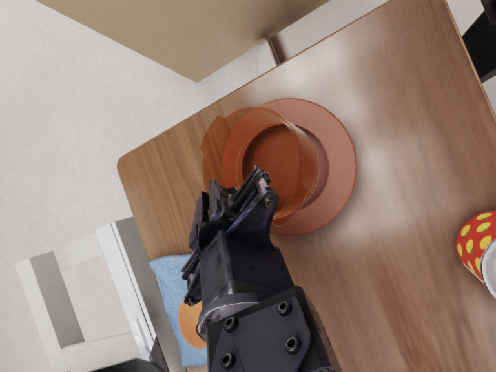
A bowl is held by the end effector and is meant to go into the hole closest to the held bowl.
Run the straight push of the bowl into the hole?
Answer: No. Tilt the bowl's tail end 13° right and 5° down in the image, pivoting on its leading end. Then guide it straight in.

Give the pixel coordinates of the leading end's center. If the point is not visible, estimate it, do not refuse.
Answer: (272, 169)

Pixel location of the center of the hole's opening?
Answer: (282, 168)

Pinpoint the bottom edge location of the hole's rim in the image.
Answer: (282, 212)

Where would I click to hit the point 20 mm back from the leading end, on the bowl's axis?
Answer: (260, 168)

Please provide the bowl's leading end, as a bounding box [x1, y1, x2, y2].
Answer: [235, 122, 319, 216]

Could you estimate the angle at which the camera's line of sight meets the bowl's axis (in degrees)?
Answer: 29

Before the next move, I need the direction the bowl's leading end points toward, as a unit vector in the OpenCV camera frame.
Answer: [0.56, 0.01, 0.83]

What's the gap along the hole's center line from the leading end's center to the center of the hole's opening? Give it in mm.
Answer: Unclear from nearly end-on: about 24 to 50 mm. A look from the side would help.

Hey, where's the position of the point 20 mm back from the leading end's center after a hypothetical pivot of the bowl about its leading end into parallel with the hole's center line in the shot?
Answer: (265, 170)

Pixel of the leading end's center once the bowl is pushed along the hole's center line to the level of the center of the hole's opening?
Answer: (282, 168)
